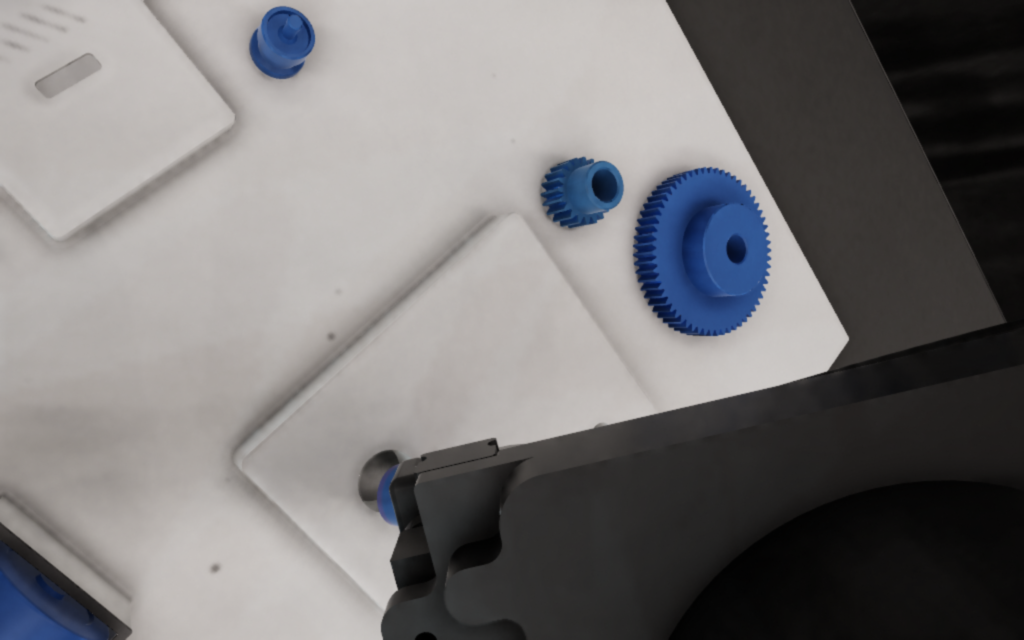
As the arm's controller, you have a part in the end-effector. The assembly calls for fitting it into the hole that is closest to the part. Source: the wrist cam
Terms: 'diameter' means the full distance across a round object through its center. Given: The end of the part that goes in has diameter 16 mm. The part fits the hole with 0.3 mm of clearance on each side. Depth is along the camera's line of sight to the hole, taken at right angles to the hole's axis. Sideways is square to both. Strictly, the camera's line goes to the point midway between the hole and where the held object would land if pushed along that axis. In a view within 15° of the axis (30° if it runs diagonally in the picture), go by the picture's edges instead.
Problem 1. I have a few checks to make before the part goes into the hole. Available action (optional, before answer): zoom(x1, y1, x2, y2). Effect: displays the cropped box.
zoom(320, 440, 470, 590)
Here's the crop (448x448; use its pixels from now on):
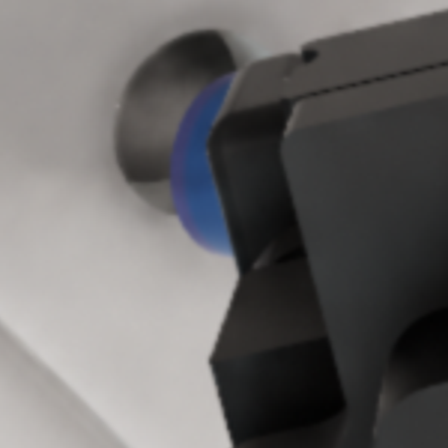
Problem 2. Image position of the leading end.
[236, 163]
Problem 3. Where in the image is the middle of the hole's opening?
[205, 123]
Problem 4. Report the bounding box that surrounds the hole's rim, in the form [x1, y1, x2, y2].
[116, 31, 290, 216]
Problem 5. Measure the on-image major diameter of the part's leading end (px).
187 px
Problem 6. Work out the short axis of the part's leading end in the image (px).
133 px
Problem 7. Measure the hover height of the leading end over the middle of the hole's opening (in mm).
5.8 mm
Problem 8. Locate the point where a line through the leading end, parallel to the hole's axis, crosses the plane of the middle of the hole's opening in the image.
[213, 149]
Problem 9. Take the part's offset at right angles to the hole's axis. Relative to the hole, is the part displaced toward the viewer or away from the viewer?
Away from the viewer
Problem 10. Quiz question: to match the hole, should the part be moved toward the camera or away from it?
Toward it
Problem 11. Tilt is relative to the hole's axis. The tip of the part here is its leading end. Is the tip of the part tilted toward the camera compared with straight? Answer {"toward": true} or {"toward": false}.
{"toward": true}
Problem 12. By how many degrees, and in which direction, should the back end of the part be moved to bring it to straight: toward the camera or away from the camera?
14.7°, toward the camera
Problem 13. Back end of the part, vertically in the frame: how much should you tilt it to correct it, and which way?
16.2°, down
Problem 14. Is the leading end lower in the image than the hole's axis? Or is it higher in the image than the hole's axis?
Lower
